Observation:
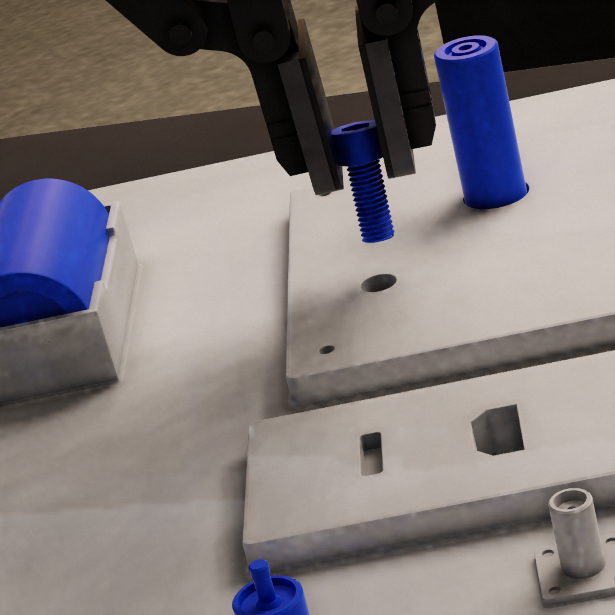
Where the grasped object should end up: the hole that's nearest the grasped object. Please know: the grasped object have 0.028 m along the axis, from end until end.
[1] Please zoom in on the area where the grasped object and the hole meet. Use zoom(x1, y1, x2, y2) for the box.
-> zoom(250, 60, 490, 300)
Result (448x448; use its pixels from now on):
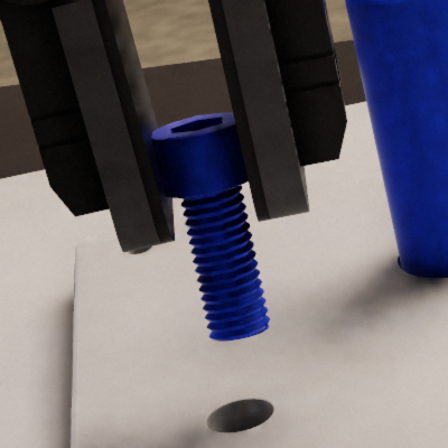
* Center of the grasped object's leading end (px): (240, 332)
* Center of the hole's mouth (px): (239, 415)
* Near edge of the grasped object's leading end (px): (242, 339)
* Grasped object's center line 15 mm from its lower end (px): (217, 222)
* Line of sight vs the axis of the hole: 64.0°

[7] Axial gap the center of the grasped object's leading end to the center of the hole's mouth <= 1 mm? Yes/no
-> No
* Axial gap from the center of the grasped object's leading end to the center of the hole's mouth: 10.5 mm
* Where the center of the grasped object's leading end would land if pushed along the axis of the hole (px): (256, 402)

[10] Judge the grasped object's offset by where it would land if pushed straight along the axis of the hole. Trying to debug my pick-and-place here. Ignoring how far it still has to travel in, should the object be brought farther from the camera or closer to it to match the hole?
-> Closer

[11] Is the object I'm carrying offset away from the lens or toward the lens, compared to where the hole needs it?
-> It's offset away from the lens.

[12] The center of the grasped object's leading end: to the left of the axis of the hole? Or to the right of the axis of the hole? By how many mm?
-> 2.6 mm right

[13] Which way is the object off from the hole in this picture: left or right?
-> right

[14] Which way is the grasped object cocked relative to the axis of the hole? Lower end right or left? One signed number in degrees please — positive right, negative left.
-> -1.3

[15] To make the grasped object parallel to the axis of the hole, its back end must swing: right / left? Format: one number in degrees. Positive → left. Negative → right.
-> 1.3

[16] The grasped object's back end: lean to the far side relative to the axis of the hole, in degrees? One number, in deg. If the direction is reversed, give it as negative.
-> 10.8

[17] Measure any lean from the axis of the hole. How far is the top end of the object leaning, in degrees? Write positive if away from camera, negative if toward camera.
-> +10.8°
